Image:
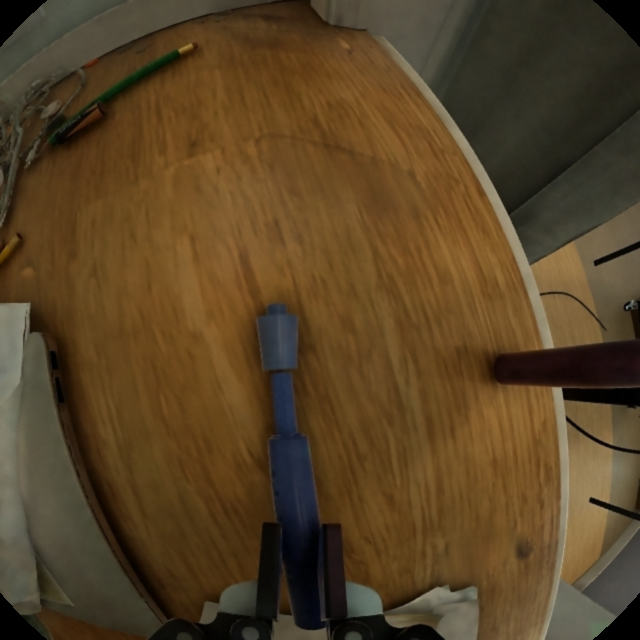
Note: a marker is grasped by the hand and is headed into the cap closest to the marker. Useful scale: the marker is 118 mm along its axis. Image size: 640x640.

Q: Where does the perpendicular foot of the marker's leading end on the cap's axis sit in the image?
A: (280, 374)
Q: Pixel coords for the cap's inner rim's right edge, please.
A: (295, 368)
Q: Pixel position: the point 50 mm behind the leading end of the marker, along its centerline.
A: (294, 492)
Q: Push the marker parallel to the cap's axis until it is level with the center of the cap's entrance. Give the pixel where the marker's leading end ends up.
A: (281, 369)
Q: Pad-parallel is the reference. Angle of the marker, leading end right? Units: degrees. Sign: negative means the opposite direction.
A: -9
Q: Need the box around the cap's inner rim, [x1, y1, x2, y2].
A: [265, 368, 295, 370]
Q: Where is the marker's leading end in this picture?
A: (281, 374)
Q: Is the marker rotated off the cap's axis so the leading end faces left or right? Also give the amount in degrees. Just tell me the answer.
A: Left, 1 deg
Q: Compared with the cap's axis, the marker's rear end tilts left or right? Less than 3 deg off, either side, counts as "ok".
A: ok
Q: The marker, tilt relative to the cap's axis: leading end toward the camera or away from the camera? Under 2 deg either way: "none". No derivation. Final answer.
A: Away
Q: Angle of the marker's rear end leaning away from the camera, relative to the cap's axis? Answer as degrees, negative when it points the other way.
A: -12
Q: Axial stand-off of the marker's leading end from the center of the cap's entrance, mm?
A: 2.1 mm
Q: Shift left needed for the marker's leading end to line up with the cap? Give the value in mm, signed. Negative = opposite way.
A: 0.4
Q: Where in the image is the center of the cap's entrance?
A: (280, 369)
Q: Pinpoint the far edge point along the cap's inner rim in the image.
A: (280, 369)
